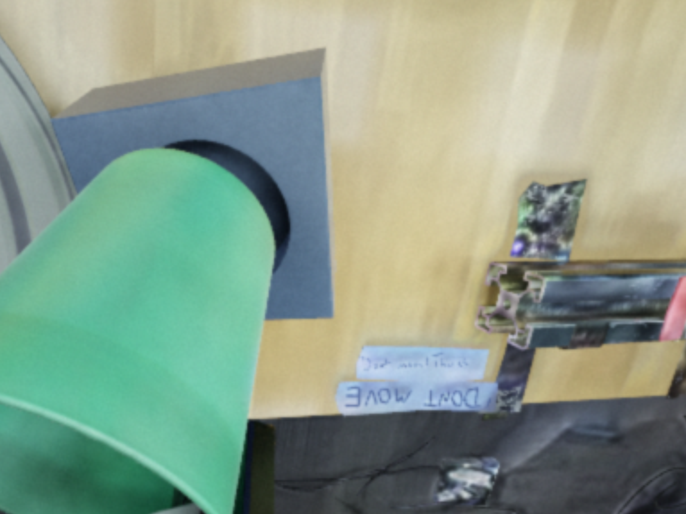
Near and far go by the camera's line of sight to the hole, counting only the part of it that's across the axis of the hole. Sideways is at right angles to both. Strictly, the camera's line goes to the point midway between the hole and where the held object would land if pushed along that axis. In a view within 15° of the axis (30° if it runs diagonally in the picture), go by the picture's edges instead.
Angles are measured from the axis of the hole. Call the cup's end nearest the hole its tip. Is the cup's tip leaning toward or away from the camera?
It's leaning toward the camera.
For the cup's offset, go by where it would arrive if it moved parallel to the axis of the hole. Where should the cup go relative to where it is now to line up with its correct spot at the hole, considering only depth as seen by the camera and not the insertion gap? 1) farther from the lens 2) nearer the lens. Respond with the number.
1
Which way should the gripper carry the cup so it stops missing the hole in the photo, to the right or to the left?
It should carry it to the right.
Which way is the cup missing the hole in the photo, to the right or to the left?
It's missing it to the left.
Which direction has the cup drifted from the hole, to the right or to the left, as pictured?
It has drifted to the left.
